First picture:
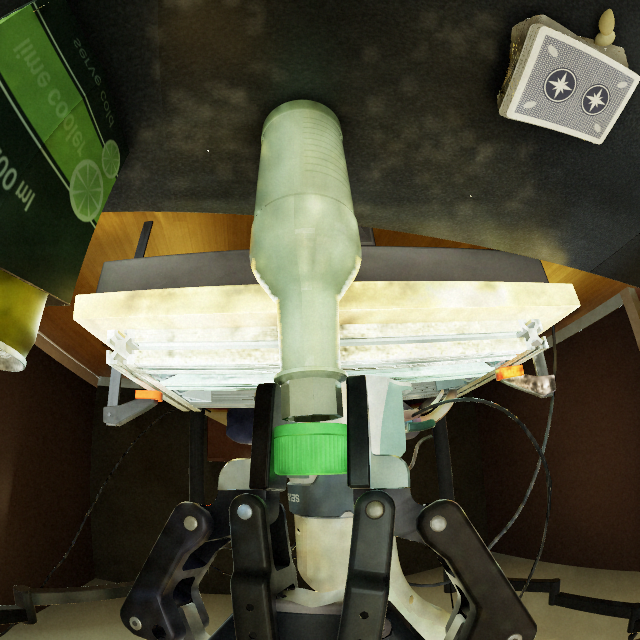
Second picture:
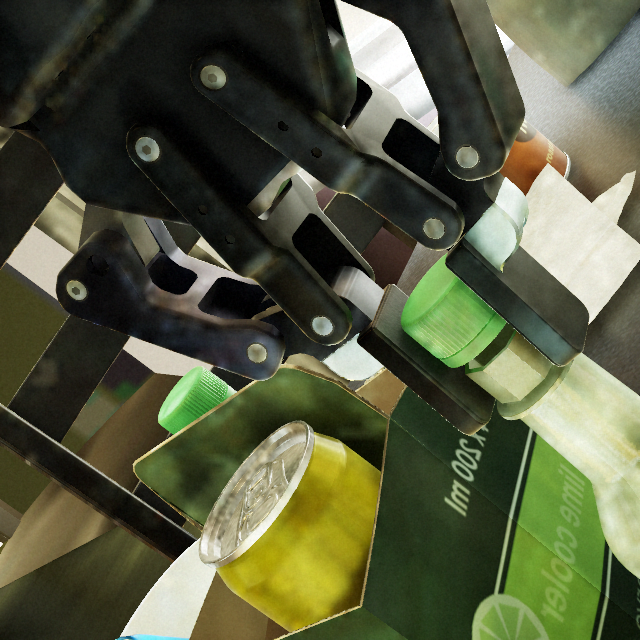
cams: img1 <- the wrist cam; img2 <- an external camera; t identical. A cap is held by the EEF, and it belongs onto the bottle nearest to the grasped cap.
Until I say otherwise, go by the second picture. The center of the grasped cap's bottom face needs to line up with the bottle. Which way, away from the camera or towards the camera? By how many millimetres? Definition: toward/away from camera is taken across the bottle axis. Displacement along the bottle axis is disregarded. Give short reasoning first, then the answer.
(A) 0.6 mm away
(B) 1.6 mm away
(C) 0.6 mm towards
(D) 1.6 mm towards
The second picture: leading end at (483, 324), bottle at (493, 338)
The first picture: leading end at (313, 428), bottle at (312, 418)
Let g be the gap along the axis, d the offset away from the second picture's camera, and s the offset downward in the second picture
s ≈ -1.3 mm
In the second picture it looks 4.0 mm out along the axis: 0.93 g + 0.36 d = 4.0
In the first picture it looks 0.0 mm across the axis (right is positive): -0.64 d - 0.77 s = 0.0
Solving: g = 3.7 mm, d = 1.6 mm
Final answer: D
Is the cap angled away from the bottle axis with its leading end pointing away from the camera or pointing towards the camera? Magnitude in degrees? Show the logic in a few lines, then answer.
If it were straight, the cap would be seen about 69° from end-on
It's seen about 72° from end-on
Its back end leans 72 - 69 = 3° away from the camera, so its leading end points towards the camera
Final answer: 3° towards
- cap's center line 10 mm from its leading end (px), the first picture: (313, 457)
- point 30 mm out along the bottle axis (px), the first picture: (317, 505)
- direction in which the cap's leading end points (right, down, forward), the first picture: [-0.03, -0.89, 0.45]
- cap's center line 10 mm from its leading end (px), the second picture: (452, 298)
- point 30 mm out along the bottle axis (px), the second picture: (399, 262)
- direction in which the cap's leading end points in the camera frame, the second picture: [0.76, 0.60, 0.23]
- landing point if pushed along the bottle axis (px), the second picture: (494, 333)
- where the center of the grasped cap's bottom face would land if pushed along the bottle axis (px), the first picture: (312, 417)
